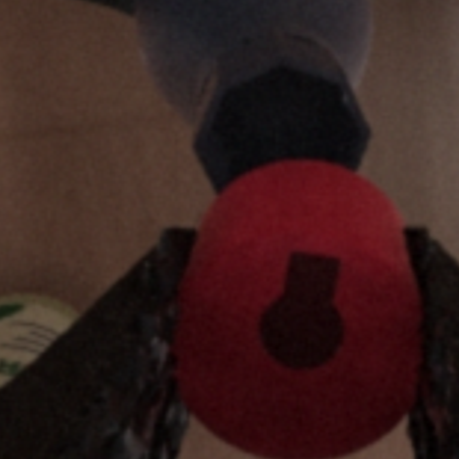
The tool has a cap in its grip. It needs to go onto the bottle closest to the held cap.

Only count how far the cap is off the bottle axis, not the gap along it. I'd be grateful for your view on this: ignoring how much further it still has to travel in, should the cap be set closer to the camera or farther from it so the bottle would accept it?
closer

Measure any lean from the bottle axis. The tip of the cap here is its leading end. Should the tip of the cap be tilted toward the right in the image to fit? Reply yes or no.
no

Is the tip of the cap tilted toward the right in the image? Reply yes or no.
yes
